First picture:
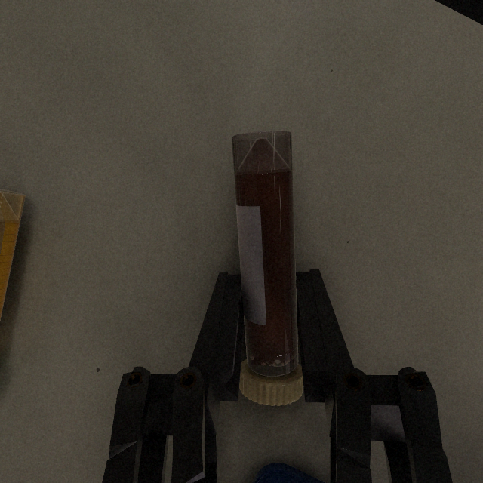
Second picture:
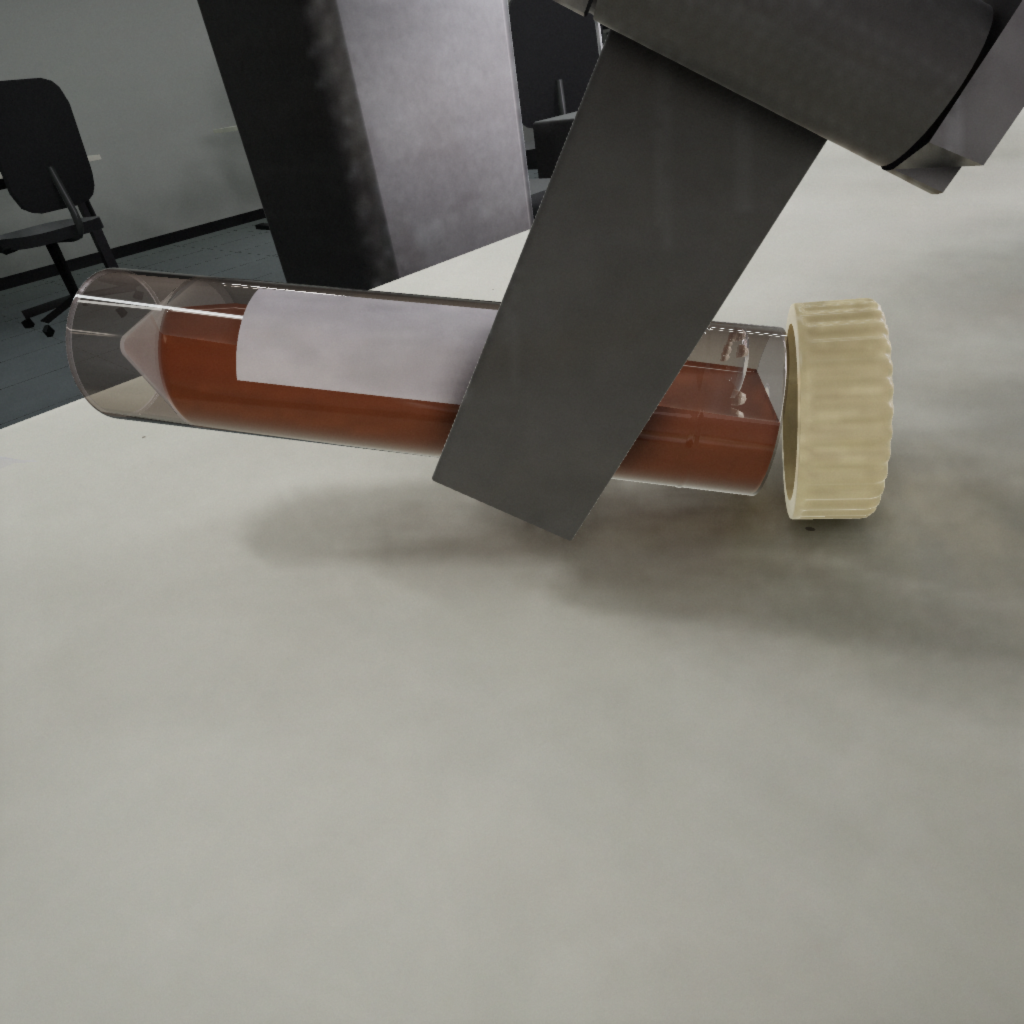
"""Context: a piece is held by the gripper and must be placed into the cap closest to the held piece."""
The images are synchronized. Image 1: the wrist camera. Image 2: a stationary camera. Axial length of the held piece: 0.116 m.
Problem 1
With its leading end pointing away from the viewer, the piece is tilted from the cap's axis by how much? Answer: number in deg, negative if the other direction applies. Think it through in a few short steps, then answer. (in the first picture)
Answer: If it were straight, the piece would be seen about 67° from end-on
It's seen about 55° from end-on
Its tail end leans 67 - 55 = 12° toward the viewer, so its leading end points away from the viewer
Final answer: +12
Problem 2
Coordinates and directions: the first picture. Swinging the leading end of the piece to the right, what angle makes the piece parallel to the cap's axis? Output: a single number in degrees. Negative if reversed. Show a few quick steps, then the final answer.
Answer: Leading end at (272, 360)
50 mm back along its center line: (268, 272)
If it were straight, that would be at (275, 268)
The difference has a component of 6.9 px to the left
At about 1.95 px/mm, that's 6.9 / 1.95 = 3.5 mm
Its tail end leans asin(3.5 / 50) = 4° that way, so its leading end points to the right
Final answer: -4
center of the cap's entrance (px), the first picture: (271, 367)
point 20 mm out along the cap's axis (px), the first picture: (272, 331)
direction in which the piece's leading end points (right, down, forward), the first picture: [0.07, 0.97, 0.23]
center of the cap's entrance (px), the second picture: (790, 413)
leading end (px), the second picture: (764, 413)
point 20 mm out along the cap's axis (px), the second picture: (664, 418)
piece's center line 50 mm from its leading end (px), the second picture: (467, 379)
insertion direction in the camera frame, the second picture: [0.95, 0.00, -0.30]
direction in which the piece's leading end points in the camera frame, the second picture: [0.98, 0.13, -0.12]
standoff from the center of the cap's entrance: 3.8 mm
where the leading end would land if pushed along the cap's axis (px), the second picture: (789, 412)
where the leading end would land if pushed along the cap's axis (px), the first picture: (272, 367)
